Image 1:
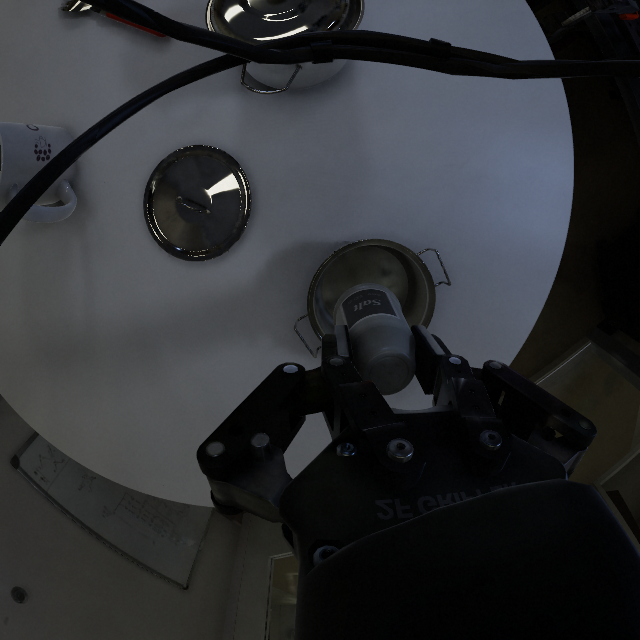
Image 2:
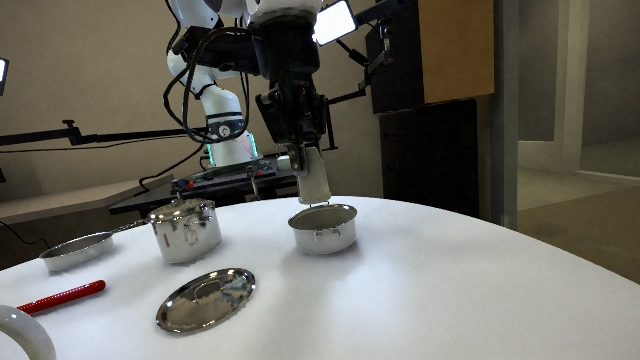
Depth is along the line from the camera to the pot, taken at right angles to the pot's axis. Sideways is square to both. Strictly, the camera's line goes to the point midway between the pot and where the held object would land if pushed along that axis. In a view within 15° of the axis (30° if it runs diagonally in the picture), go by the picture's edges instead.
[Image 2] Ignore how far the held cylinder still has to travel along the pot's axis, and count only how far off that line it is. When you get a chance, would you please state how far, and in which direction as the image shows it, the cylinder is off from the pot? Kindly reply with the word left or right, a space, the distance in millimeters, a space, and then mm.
left 6.6 mm
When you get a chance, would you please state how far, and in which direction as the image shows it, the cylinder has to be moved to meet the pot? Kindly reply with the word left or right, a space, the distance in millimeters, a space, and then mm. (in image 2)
right 6.6 mm
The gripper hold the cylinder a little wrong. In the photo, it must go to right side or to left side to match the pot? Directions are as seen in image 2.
Right side
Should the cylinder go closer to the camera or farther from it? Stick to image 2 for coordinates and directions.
Farther
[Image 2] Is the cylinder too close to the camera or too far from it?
Too close
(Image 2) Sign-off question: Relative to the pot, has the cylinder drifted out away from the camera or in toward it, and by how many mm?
In toward the camera, 6.5 mm
